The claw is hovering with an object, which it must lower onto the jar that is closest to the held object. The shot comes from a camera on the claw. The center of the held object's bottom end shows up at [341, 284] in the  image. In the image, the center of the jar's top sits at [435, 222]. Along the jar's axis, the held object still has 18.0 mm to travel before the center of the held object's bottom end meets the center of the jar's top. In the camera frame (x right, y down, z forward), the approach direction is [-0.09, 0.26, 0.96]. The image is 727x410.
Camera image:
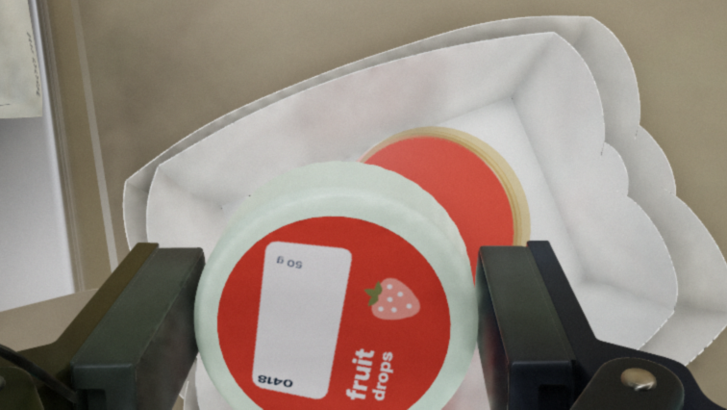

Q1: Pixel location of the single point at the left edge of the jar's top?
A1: [336, 221]
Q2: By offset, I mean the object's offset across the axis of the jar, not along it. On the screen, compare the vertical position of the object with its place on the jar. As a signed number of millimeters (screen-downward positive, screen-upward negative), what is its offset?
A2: +14.2 mm
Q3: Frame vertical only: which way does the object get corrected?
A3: Toward the top
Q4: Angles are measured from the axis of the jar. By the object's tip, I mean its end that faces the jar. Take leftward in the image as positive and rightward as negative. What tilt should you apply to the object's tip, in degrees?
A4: 4.7°
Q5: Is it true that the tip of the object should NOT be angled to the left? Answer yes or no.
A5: no
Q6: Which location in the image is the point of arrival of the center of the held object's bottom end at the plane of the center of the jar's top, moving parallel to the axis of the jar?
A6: [340, 283]
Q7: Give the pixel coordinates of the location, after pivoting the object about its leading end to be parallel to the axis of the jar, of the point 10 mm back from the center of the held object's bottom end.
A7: [343, 286]
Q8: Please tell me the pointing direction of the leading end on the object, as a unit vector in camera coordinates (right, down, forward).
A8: [0.00, -0.17, 0.98]
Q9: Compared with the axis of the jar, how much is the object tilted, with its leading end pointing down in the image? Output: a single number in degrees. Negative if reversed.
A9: -25.0
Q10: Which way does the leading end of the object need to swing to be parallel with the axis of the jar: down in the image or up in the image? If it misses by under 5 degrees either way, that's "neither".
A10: Down
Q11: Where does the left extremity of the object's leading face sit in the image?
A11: [212, 280]
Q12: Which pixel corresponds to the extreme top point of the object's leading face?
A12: [340, 159]
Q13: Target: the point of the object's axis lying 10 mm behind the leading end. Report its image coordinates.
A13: [338, 307]
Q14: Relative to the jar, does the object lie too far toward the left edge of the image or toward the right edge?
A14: It lies too far toward the left edge.
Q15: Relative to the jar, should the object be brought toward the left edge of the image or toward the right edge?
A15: It should be brought toward the right edge.
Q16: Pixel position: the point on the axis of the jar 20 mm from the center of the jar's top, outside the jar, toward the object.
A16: [448, 217]
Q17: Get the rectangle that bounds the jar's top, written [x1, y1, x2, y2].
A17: [338, 126, 530, 324]
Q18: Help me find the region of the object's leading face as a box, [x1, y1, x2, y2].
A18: [212, 160, 470, 402]
